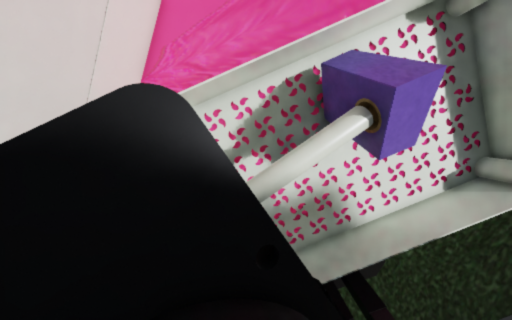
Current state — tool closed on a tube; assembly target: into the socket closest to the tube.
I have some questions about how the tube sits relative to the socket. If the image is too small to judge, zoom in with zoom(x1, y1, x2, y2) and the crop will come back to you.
zoom(270, 50, 420, 200)
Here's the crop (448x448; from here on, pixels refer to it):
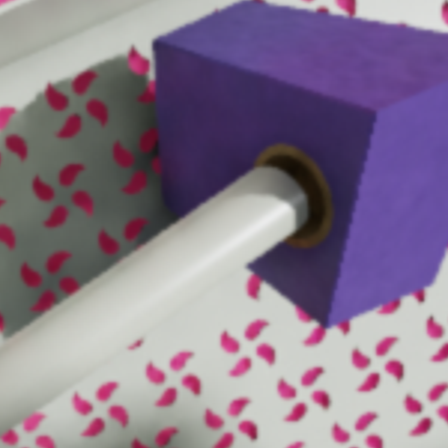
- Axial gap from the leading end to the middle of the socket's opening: 5.0 mm
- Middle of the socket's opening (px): (288, 197)

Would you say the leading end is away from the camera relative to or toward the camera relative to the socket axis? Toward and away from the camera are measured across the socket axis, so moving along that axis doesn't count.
Toward

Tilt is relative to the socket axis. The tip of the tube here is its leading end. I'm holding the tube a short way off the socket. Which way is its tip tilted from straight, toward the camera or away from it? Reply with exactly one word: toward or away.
away

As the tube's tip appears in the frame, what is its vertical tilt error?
Tip tilted up

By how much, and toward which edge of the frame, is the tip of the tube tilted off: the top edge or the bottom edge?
11.4° toward the top edge
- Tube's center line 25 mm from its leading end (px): (190, 257)
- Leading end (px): (274, 199)
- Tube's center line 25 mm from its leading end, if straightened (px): (177, 240)
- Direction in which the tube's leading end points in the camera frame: [0.82, -0.57, 0.04]
